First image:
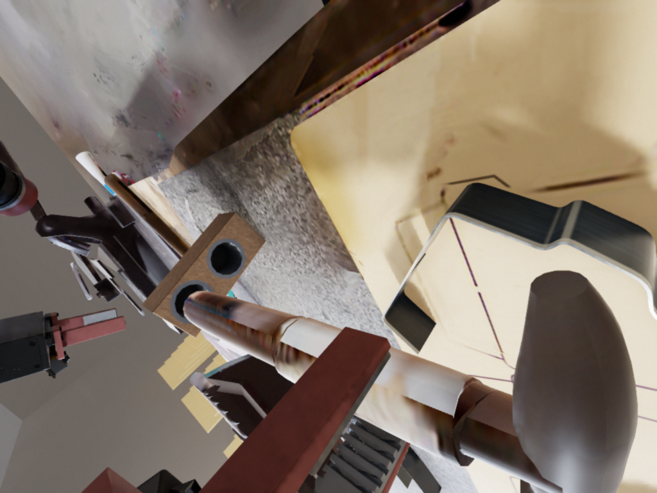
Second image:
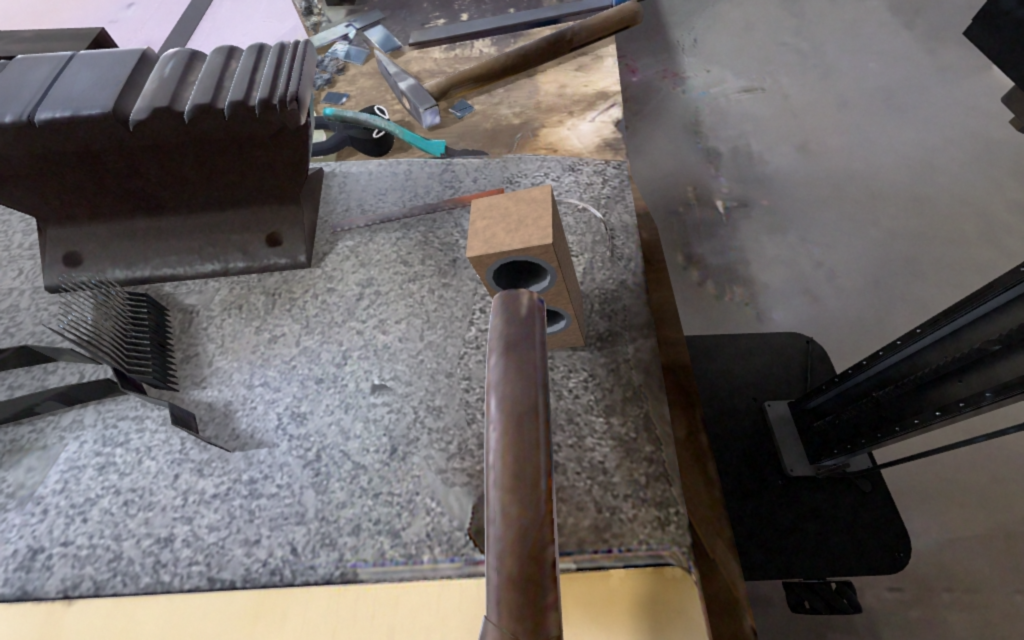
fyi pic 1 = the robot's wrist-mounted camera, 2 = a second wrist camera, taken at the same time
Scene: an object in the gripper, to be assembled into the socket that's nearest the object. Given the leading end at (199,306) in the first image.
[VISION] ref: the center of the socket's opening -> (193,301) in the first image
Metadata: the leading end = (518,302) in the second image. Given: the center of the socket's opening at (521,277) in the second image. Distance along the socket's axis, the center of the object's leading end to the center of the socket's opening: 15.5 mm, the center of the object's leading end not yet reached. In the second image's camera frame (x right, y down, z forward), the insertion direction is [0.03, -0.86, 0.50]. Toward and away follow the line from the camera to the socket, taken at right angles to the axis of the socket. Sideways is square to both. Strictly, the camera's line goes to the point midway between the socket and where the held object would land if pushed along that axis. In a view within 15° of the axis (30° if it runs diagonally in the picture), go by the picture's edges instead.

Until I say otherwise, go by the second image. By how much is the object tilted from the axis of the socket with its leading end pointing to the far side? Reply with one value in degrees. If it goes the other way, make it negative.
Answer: 0
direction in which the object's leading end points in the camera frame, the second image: [0.02, -0.87, 0.50]
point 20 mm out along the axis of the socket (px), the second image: (520,311)
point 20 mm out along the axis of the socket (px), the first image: (202,305)
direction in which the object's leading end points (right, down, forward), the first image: [-0.67, -0.01, 0.74]
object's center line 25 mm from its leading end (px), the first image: (212,311)
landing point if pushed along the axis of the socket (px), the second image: (519,276)
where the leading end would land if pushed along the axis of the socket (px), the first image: (192,303)
